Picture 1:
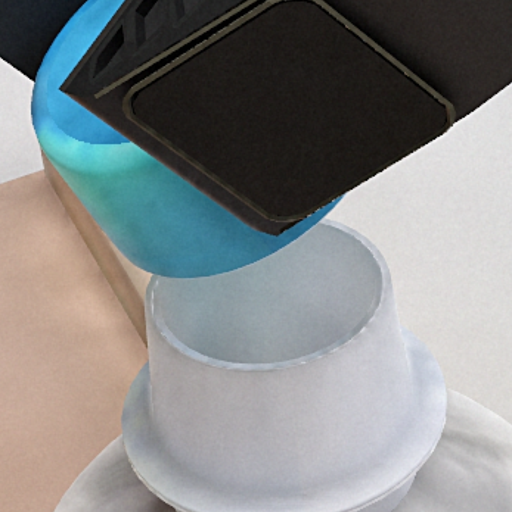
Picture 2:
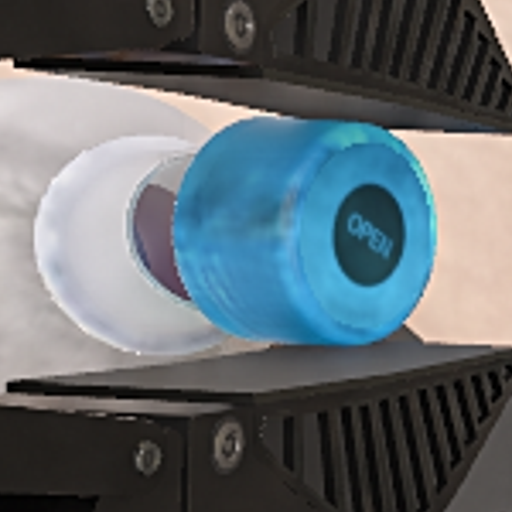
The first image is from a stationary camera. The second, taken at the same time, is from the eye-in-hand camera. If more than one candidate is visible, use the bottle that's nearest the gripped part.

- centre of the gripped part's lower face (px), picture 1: (247, 156)
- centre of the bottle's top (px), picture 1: (267, 291)
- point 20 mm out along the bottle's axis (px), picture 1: (245, 135)
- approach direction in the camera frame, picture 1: [0.07, 0.79, 0.61]
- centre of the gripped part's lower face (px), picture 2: (264, 229)
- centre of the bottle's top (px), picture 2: (214, 232)
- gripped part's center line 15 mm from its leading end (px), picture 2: (357, 234)
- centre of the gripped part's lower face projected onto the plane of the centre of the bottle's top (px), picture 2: (209, 243)
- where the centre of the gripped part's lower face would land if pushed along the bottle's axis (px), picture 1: (264, 279)

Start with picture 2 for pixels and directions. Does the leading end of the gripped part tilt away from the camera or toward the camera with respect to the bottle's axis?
toward

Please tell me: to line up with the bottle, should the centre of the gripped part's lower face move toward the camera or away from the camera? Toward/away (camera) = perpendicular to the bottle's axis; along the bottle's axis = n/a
away

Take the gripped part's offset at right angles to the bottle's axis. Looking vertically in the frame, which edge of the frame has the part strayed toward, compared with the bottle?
The bottom edge

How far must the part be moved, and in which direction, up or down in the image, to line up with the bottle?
1.4 mm up

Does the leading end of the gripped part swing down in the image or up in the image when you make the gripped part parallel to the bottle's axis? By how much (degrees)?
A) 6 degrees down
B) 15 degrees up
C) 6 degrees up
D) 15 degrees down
D
